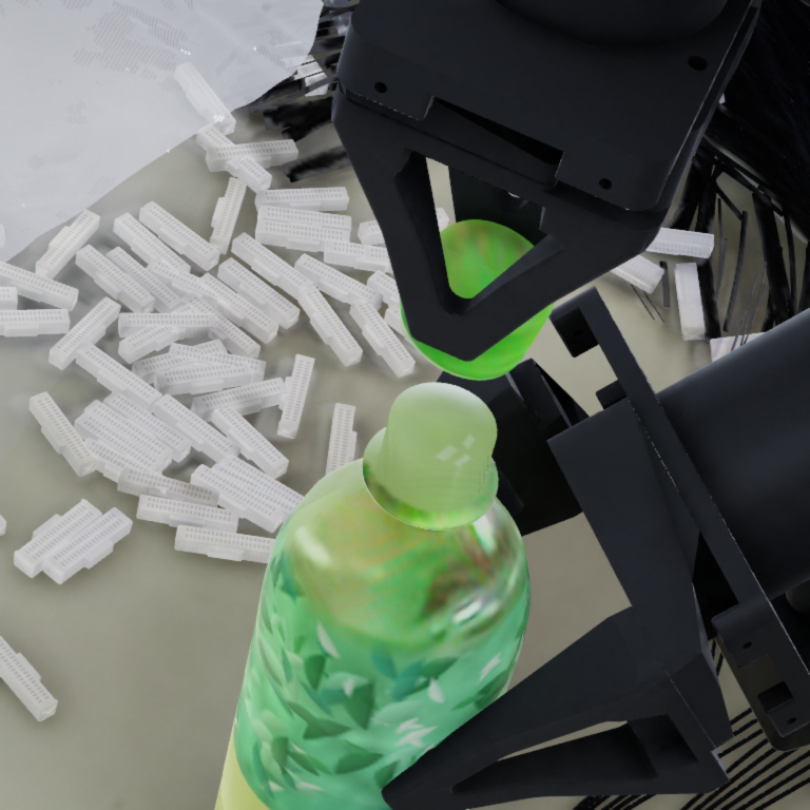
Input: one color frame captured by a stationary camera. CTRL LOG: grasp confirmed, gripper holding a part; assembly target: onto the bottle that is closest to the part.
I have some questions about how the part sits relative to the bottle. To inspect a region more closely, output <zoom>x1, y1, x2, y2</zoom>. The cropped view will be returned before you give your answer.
<zoom>290, 210, 620, 540</zoom>
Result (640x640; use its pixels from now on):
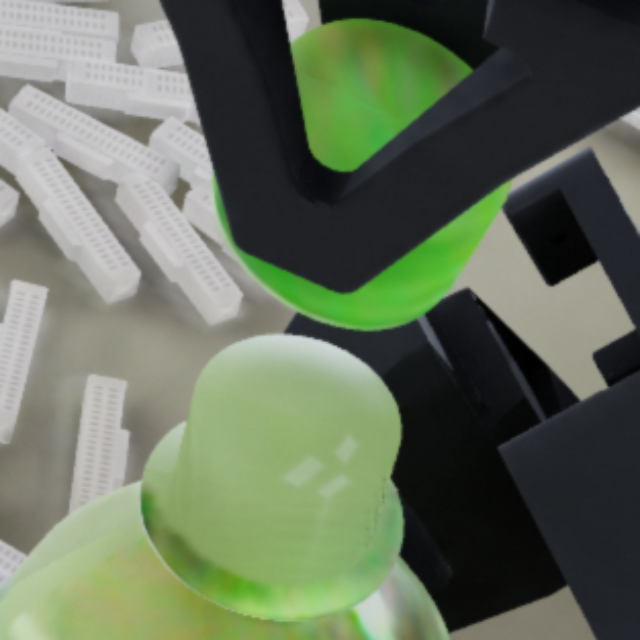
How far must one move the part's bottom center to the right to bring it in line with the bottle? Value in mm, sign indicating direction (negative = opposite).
2.4
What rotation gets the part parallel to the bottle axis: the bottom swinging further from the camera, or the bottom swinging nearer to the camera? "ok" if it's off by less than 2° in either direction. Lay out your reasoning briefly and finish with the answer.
Bottom at [332, 221]
10 mm back along its center line: [368, 169]
If it were straight, that would be at [349, 161]
The difference has a component of 0.9 px nearer to the camera
At about 6.46 px/mm, that's 0.9 / 6.46 = 0.1 mm
Its tail end leans asin(0.1 / 10) = 1° that way, so its bottom points further from the camera
Answer: ok
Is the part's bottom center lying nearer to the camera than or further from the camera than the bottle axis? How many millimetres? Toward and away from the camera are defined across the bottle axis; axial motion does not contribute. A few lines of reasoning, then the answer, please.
Bottom at [332, 221], bottle at [297, 414]
Gap along the axis ≈ 24.4 mm
Pushed straight on, it lands at [290, 364]
Its miss has a component of 46.5 px further from the camera
Scale that way ≈ 6.47 px/mm
Offset = 46.5 / 6.47 = 7.2 mm
Answer: 7.2 mm further
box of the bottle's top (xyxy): [194, 334, 400, 496]
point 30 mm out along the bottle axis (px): [349, 238]
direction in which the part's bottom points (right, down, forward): [-0.38, 0.56, 0.73]
